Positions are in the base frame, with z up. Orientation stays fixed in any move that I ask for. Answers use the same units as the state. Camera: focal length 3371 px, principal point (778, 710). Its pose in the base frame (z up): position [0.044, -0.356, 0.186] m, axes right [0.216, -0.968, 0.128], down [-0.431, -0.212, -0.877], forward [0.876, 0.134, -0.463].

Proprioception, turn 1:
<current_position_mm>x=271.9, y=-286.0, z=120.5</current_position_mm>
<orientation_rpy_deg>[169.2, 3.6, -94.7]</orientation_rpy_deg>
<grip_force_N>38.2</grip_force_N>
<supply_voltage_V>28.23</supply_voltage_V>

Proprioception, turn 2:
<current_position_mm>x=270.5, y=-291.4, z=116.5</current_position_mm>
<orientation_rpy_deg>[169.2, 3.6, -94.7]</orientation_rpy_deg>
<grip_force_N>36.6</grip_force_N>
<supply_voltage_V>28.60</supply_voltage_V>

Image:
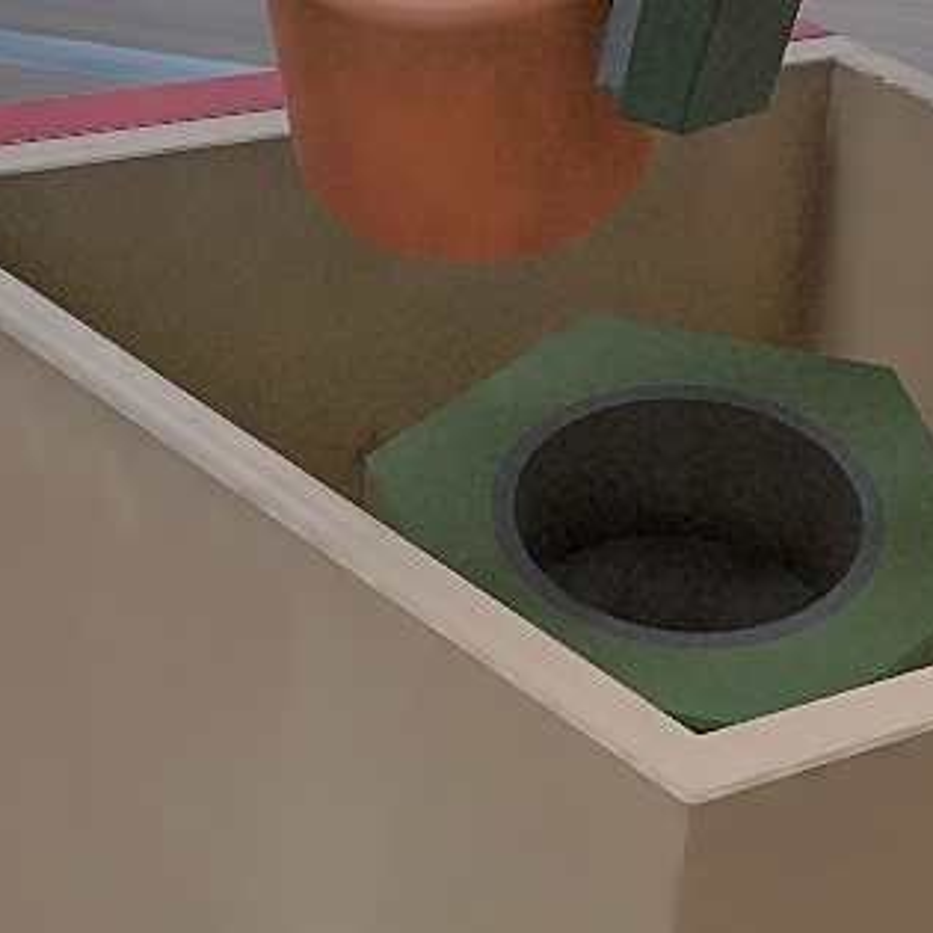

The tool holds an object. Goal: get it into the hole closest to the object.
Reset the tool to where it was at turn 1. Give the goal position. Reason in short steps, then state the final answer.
Now at x=270.5, y=-291.4, z=116.5
Move by x=1.4, y=5.4, z=4.0
x: 270.5 + 1.4 = 271.9
y: -291.4 + 5.4 = -286.0
z: 116.5 + 4.0 = 120.5
So: x=271.9, y=-286.0, z=120.5
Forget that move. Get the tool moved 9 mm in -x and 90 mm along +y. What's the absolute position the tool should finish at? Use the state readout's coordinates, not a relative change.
x=261.5, y=-201.4, z=116.5
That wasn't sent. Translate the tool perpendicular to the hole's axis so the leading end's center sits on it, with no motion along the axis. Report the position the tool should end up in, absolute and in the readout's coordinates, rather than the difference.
x=269.4, y=-310.4, z=115.6
